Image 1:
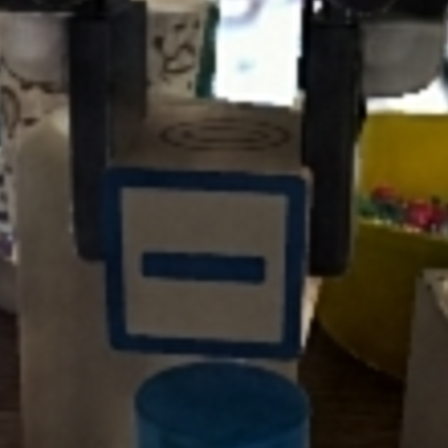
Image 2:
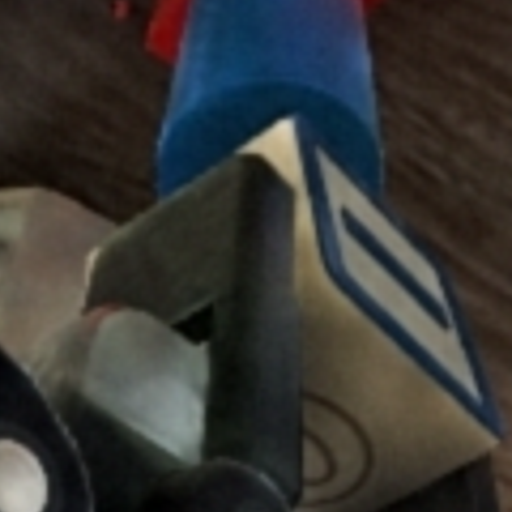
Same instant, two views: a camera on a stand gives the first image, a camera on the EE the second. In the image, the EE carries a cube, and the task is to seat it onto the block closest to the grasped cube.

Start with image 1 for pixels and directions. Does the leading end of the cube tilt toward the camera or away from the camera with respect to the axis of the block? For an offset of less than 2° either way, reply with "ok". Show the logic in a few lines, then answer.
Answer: Leading end at x=222, y=310
20 mm back along its center line: x=220, y=194
If it were straight, that would be at x=228, y=191
The difference has a component of 2.9 px toward the camera
At about 1.94 px/mm, that's 2.9 / 1.94 = 1.5 mm
Its rear end leans asin(1.5 / 20) = 4° that way, so its leading end points away from the camera
Answer: Away
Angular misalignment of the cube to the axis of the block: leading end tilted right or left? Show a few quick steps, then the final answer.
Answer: Leading end at x=222, y=310
20 mm back along its center line: x=220, y=194
If it were straight, that would be at x=228, y=191
The difference has a component of 8.4 px left
At about 6.48 px/mm, that's 8.4 / 6.48 = 1.3 mm
Its rear end leans asin(1.3 / 20) = 4° that way, so its leading end points right
Answer: Right
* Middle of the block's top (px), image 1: x=222, y=397
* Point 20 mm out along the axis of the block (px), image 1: x=227, y=284
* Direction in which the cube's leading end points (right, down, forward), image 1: [-0.06, 0.88, 0.46]
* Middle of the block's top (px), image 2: x=268, y=184
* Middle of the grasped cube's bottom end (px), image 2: x=267, y=263
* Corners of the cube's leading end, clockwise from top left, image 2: x=81, y=254, x=297, y=102, x=445, y=268, x=241, y=393
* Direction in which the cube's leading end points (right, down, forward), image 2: [-0.02, -0.47, 0.88]
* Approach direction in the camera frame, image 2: [0.07, -0.48, 0.87]
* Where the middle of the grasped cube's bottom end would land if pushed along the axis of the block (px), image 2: x=270, y=188
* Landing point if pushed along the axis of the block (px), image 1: x=219, y=396
